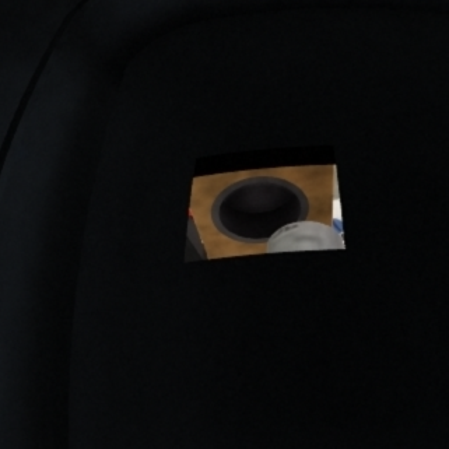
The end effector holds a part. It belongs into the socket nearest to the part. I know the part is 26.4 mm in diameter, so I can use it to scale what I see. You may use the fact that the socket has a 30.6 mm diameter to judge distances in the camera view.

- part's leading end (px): (305, 248)
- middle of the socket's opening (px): (260, 212)
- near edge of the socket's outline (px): (254, 183)
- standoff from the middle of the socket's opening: 21.8 mm
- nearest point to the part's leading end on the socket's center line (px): (263, 254)
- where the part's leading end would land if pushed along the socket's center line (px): (298, 206)
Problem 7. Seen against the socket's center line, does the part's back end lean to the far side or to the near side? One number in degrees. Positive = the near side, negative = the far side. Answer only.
5
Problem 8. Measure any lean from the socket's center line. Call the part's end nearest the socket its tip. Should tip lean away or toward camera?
toward
